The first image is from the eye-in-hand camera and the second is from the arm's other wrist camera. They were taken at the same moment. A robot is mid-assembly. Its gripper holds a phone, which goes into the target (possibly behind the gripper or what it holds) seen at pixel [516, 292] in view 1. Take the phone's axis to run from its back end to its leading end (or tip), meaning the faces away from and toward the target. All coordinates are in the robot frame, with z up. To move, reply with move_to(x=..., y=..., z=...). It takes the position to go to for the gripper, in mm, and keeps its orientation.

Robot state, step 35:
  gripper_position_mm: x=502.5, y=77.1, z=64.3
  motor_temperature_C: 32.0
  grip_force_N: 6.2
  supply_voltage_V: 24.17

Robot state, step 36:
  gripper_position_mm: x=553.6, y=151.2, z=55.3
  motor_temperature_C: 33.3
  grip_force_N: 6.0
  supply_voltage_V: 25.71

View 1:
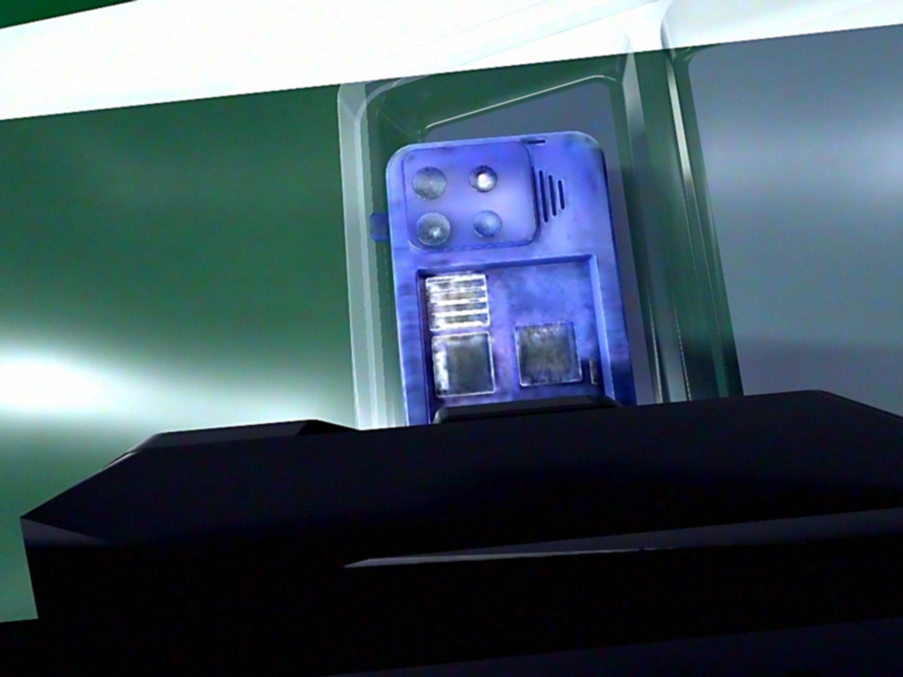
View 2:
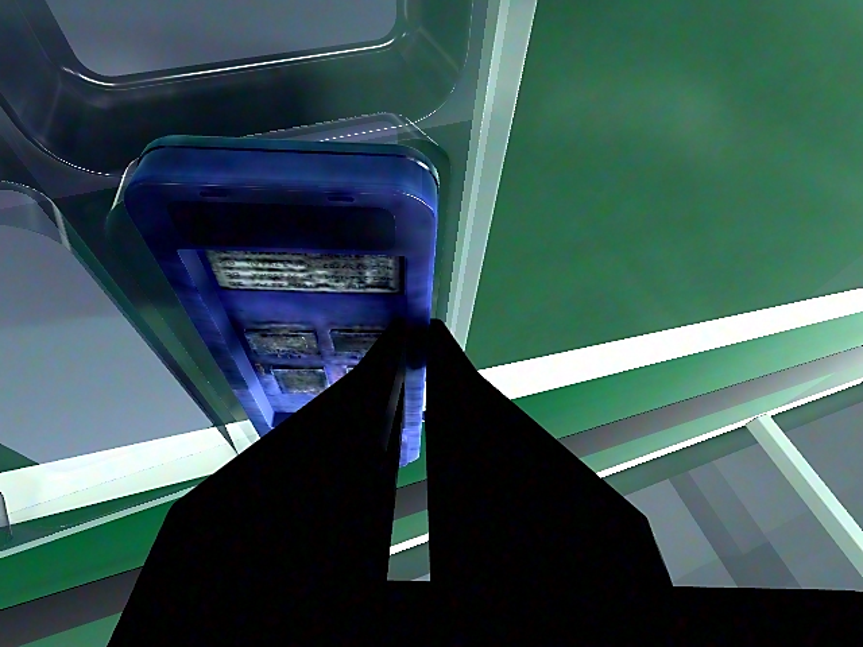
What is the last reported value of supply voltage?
25.71 V
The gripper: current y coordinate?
151.2
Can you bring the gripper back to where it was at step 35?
move_to(x=502.5, y=77.1, z=64.3)
